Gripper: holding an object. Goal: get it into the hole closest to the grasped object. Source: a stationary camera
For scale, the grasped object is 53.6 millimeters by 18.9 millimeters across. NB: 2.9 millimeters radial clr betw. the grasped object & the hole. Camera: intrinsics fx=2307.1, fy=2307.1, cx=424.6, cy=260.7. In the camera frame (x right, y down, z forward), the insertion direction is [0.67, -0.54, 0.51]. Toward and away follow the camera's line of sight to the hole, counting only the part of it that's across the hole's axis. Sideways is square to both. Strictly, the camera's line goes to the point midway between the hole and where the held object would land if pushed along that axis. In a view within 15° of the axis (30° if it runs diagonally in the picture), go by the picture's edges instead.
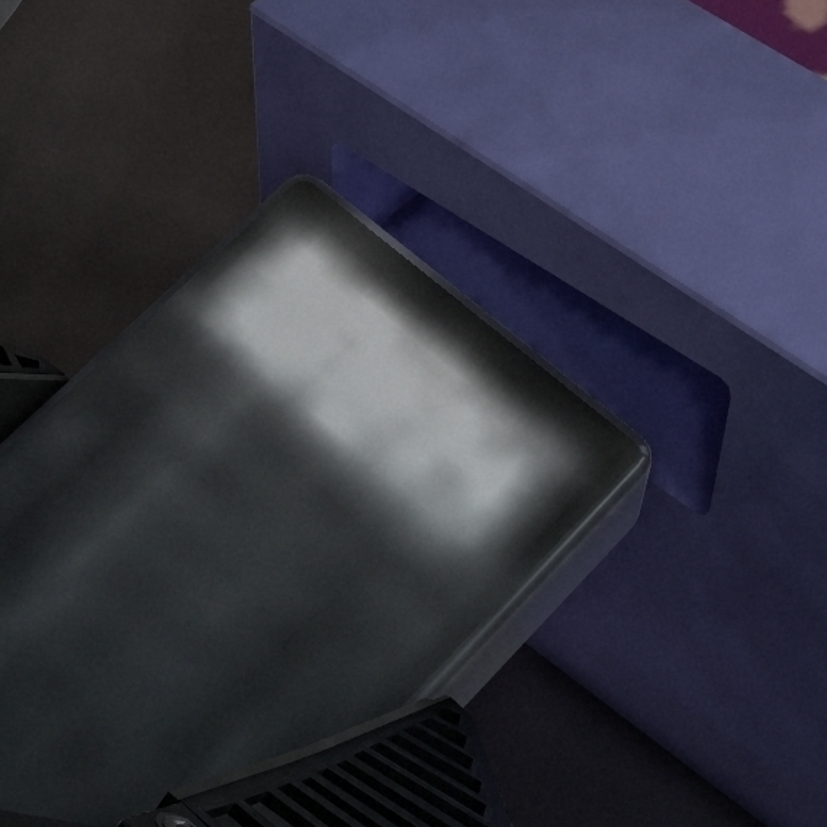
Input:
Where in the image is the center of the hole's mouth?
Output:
(516, 317)

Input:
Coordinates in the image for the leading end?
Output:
(475, 330)

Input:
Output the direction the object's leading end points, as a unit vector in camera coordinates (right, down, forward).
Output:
[0.68, -0.66, 0.33]

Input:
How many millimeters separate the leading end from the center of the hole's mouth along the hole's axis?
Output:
9 mm

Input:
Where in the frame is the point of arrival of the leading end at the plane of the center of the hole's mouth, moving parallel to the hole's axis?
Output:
(525, 288)

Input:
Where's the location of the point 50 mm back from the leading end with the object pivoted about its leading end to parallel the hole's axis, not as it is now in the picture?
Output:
(152, 605)

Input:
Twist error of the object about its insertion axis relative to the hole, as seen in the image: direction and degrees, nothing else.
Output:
clockwise 10°

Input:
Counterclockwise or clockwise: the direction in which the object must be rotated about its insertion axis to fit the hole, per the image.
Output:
counterclockwise

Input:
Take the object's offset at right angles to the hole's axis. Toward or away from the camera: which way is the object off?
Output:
Toward the camera

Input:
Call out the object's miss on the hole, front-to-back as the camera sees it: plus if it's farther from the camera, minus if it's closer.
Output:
-6 mm

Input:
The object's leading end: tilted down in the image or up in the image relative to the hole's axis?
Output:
Up

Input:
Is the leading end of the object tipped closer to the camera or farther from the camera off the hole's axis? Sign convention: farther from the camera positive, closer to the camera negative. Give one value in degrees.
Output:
-11

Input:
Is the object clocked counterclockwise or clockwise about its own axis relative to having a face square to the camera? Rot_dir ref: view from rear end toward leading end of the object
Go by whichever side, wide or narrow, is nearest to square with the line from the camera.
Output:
Counterclockwise
